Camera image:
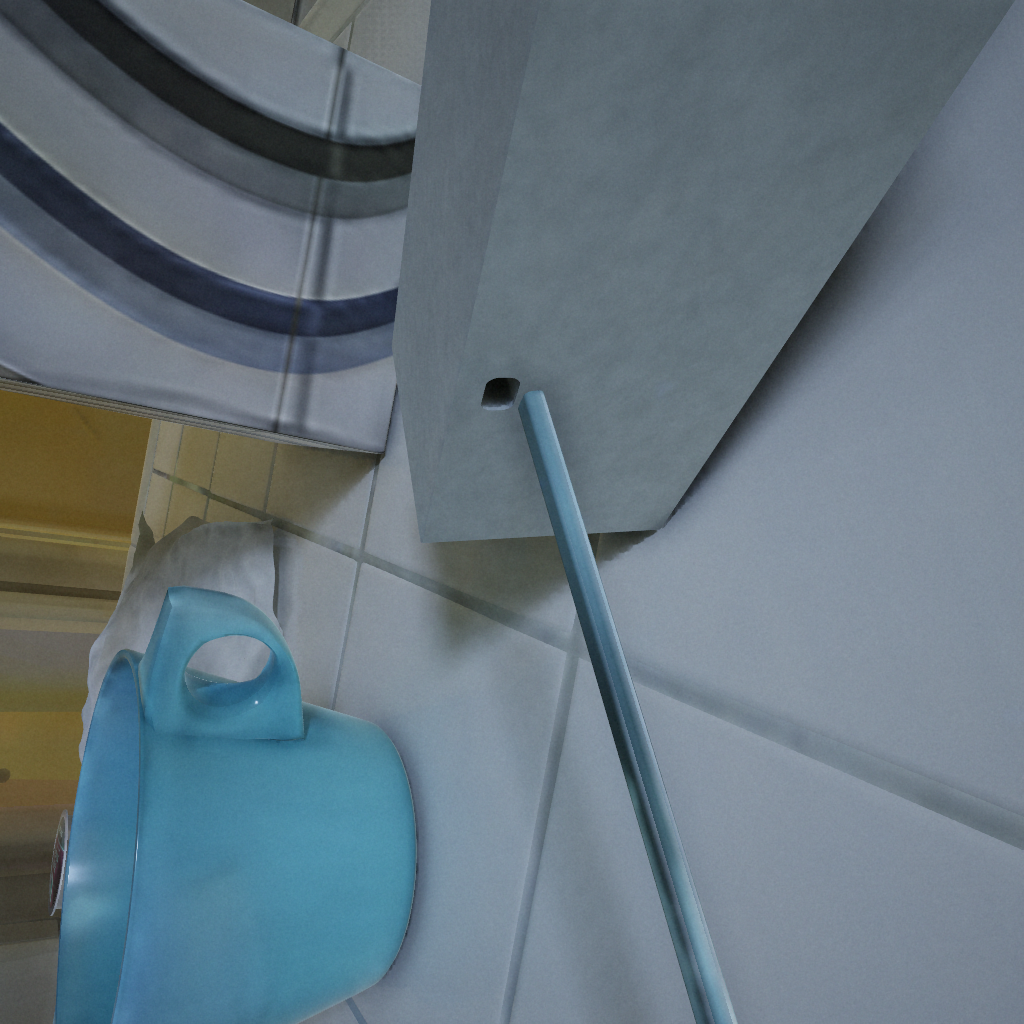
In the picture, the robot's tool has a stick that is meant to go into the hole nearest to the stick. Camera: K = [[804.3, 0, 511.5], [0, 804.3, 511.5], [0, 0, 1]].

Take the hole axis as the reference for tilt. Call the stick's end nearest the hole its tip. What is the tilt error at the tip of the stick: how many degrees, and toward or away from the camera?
9° toward the camera

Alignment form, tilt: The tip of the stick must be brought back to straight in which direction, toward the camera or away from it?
The tip must be brought back 9° away from the camera.

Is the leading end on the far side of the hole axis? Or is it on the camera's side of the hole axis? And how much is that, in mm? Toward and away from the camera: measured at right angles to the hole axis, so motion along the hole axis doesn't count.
camera's side, 3.3 mm

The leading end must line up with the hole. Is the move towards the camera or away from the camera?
away

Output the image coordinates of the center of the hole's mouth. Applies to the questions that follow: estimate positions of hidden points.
[500, 394]

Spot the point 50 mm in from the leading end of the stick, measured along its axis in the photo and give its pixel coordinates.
[662, 841]

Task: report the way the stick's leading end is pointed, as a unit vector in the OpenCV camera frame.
[-0.24, -0.89, 0.38]

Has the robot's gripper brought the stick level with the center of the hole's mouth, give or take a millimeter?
no

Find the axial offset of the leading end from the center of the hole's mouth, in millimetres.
4.8 mm

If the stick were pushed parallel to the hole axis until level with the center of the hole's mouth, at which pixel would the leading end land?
[523, 371]
